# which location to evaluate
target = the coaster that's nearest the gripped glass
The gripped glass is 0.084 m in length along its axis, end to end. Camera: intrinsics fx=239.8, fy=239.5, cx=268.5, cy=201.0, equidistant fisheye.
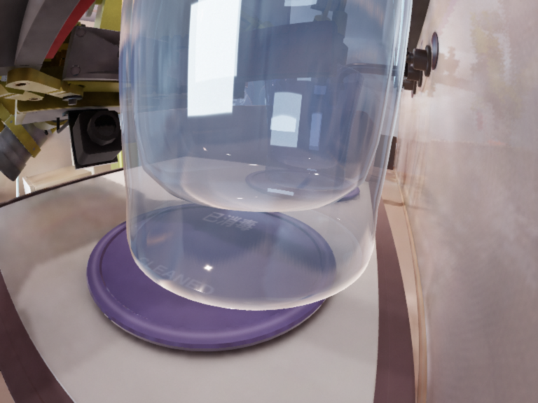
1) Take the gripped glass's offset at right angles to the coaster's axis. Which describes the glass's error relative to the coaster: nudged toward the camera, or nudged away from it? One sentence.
It's nudged toward the camera.

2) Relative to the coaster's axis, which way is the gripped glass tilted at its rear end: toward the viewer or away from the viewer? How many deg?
0°

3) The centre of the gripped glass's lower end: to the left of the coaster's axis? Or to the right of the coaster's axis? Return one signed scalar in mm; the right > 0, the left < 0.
13

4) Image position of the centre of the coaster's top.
(209, 245)

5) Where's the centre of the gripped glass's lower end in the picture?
(251, 231)

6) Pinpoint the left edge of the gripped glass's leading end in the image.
(139, 229)

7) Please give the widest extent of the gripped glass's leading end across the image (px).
236 px

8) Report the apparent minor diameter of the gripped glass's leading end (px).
119 px

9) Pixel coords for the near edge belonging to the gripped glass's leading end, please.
(270, 316)

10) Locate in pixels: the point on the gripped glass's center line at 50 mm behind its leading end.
(263, 36)

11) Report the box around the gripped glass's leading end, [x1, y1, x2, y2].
[132, 196, 368, 315]

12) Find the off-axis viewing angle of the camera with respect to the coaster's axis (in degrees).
61°

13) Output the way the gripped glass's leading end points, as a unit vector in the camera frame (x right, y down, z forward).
[-0.07, 0.95, 0.32]

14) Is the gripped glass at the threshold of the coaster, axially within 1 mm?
no

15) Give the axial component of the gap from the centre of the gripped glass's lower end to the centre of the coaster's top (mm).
15 mm

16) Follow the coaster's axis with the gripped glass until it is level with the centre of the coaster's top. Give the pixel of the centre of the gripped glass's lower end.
(249, 275)

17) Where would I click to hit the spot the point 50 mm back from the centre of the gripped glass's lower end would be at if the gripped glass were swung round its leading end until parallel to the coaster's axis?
(262, 36)

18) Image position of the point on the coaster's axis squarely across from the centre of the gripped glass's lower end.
(208, 207)
